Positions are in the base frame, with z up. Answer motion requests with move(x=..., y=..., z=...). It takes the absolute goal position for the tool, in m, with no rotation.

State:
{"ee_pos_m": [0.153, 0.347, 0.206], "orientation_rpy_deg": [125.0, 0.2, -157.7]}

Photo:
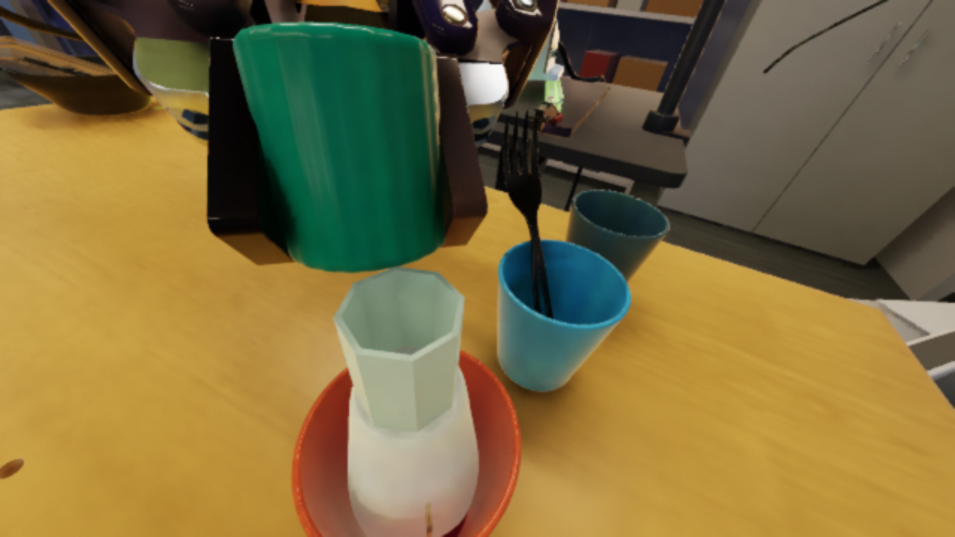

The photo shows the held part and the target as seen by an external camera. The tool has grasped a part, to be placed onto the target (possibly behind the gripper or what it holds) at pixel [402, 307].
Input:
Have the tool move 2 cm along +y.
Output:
move(x=0.153, y=0.367, z=0.206)
